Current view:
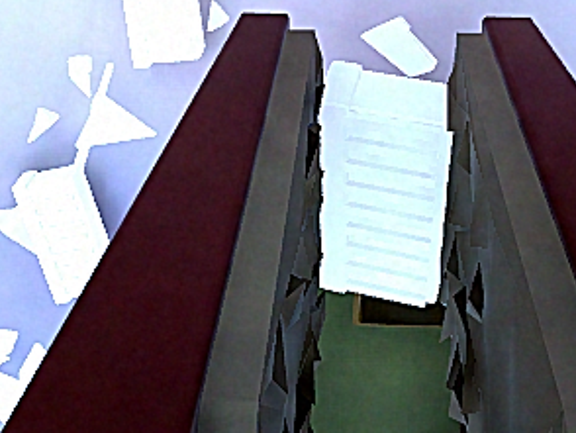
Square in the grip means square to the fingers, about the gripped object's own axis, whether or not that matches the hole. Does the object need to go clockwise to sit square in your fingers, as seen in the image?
No

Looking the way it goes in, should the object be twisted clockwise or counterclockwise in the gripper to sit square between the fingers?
It should be twisted counterclockwise in the gripper.

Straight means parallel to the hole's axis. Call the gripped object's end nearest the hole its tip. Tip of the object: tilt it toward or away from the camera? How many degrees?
Toward, 19°

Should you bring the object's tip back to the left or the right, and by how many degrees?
The right, 2°

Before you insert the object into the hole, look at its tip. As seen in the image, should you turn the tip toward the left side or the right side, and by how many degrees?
The right side, 2 degrees

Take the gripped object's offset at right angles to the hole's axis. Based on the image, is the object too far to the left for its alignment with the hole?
Yes

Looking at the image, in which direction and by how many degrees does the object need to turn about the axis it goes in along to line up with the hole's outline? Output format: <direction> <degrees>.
counterclockwise 11

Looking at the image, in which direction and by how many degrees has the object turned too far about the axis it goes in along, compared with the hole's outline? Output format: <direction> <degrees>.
clockwise 11

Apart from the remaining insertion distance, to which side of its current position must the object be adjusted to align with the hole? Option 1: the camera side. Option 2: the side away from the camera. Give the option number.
2

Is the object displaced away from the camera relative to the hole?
No
